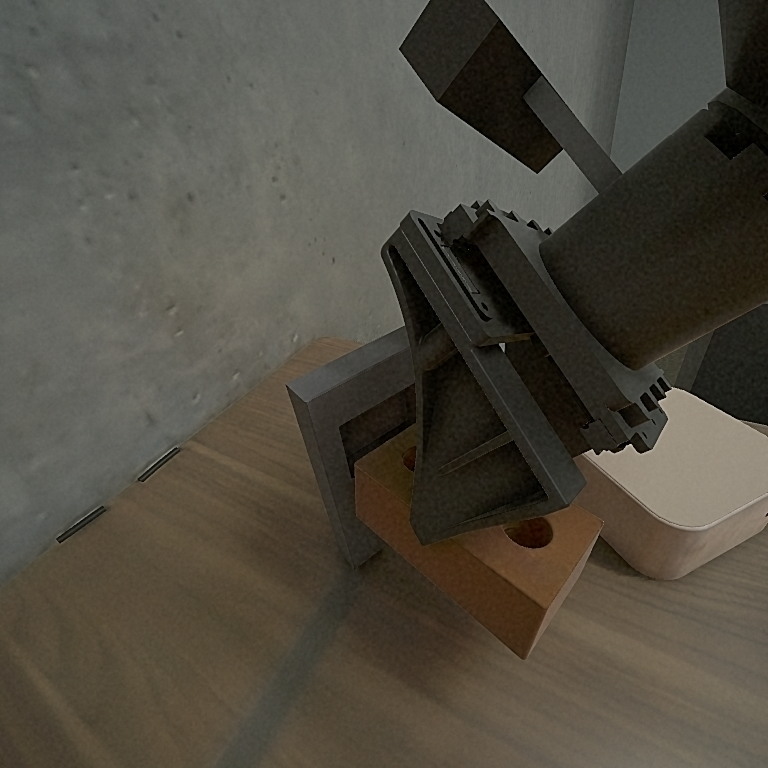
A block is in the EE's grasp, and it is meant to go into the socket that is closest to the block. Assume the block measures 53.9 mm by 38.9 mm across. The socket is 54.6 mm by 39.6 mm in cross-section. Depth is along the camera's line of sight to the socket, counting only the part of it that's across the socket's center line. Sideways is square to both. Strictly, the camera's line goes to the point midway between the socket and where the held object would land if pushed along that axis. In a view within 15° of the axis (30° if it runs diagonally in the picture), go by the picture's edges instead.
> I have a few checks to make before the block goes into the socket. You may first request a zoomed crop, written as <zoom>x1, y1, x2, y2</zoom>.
<zoom>290, 300, 670, 680</zoom>
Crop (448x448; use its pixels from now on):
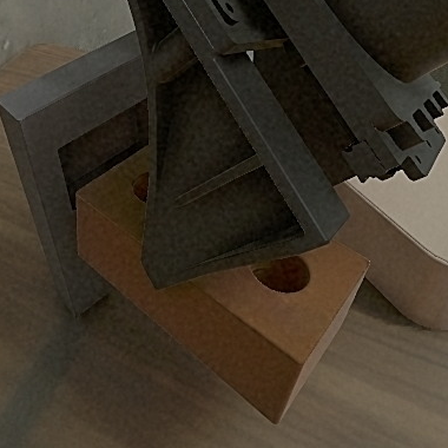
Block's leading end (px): (117, 194)
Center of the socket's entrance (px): (112, 152)
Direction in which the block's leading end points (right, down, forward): [-0.71, -0.39, 0.59]
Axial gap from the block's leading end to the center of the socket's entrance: 10.0 mm
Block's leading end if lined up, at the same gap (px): (126, 163)
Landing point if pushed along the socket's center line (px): (105, 183)

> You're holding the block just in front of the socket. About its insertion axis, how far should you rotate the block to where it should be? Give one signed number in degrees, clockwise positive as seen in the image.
-8°

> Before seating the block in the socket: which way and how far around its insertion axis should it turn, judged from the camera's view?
counterclockwise 8°

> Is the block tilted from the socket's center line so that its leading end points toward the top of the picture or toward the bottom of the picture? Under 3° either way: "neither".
Down

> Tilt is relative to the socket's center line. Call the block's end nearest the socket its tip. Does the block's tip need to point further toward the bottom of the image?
No

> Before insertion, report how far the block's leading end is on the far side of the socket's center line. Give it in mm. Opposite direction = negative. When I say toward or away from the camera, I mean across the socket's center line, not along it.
+10.5

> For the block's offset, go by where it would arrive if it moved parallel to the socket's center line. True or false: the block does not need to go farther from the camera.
True

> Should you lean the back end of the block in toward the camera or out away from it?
toward

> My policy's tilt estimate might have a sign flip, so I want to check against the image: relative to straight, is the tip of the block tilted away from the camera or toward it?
The tip is tilted toward the camera.
